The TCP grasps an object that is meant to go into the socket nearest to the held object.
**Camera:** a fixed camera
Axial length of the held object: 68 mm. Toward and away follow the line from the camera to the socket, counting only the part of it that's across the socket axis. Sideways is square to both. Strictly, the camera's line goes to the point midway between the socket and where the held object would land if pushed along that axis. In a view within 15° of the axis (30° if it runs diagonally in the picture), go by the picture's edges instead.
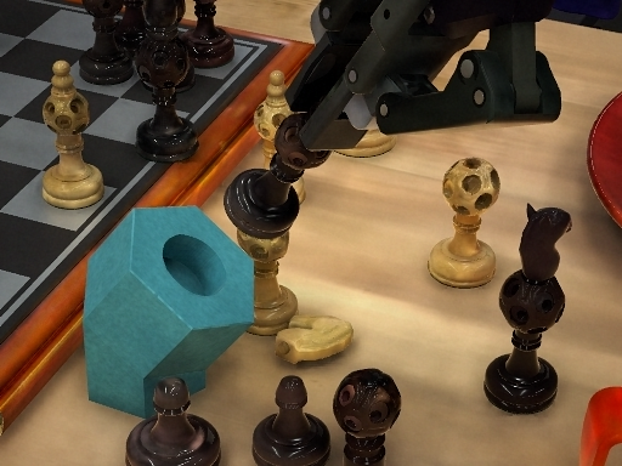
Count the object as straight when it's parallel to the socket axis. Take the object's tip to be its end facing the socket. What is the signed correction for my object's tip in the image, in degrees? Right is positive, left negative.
-7°

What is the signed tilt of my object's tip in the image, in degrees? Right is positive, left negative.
7°

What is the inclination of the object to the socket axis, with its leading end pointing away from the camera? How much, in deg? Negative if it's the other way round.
10

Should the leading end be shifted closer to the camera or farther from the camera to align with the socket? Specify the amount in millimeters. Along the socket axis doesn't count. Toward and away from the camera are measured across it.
8.7 mm farther

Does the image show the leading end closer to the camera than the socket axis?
yes

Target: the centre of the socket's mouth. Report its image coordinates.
[194, 264]

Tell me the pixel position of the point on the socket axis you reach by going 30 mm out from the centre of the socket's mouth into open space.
[236, 221]

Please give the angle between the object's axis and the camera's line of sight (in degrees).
43

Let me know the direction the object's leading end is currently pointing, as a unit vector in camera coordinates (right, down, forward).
[-0.40, 0.56, 0.73]

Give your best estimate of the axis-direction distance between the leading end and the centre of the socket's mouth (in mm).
47.7

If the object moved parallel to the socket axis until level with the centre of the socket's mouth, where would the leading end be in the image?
[189, 280]
